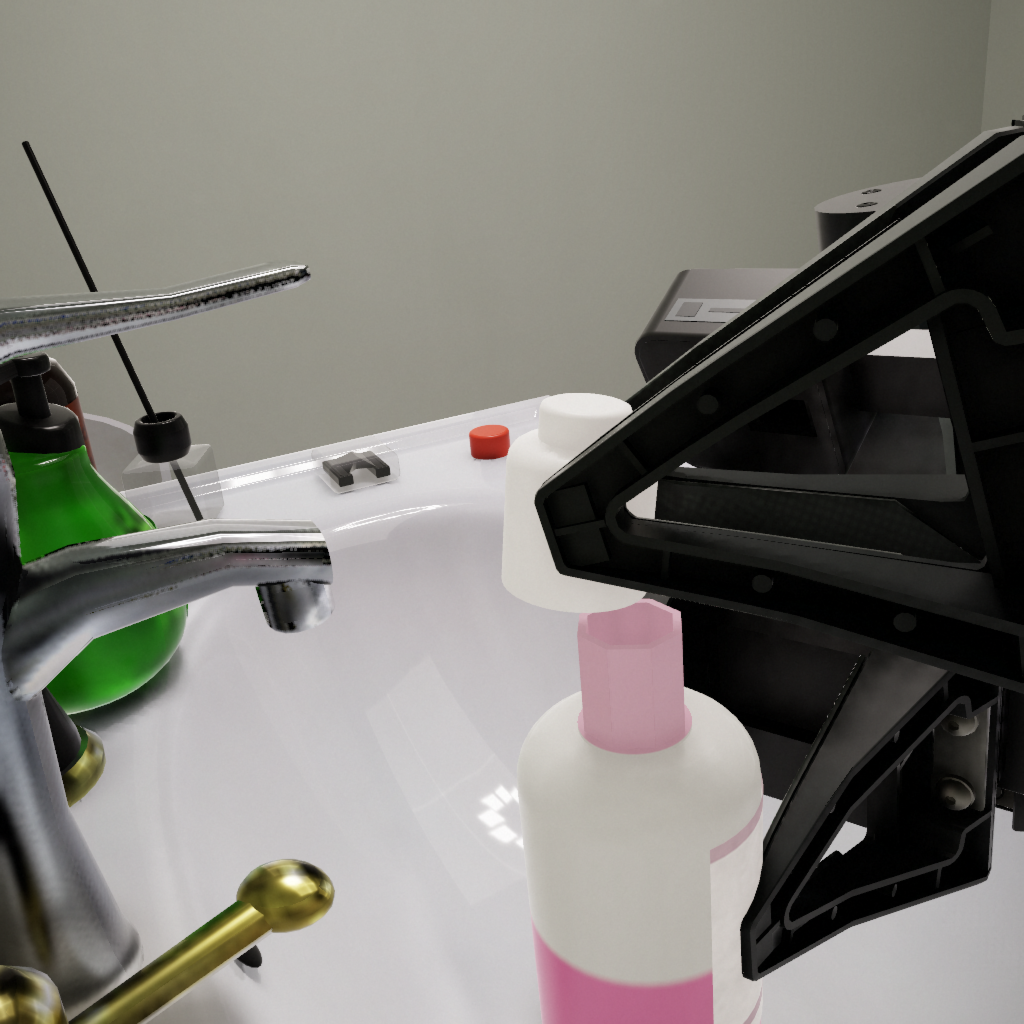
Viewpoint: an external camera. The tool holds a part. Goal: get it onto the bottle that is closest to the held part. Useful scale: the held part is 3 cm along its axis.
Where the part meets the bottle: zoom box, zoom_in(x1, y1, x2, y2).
zoom_in(420, 370, 830, 780)
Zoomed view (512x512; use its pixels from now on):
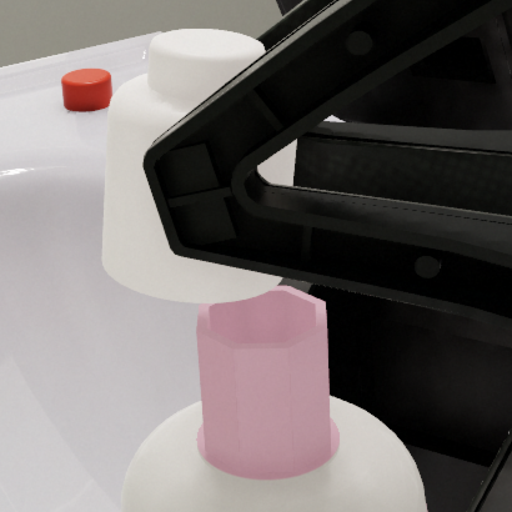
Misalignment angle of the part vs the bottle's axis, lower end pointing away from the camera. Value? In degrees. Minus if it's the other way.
-3
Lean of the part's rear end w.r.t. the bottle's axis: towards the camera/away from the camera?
away
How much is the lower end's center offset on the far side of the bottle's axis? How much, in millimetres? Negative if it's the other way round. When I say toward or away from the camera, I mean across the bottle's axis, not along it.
-4.2
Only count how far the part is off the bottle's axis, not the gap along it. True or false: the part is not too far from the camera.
True
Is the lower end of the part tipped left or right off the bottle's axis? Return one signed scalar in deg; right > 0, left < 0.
-7
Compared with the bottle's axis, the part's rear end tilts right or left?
right
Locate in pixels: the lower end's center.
(192, 262)
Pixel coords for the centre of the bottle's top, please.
(262, 316)
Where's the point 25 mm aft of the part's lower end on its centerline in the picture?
(205, 77)
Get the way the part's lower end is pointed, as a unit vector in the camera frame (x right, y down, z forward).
[-0.04, 0.93, 0.35]
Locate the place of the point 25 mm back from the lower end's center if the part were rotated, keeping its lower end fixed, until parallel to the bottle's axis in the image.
(180, 79)
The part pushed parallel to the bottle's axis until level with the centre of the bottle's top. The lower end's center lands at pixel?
(198, 335)
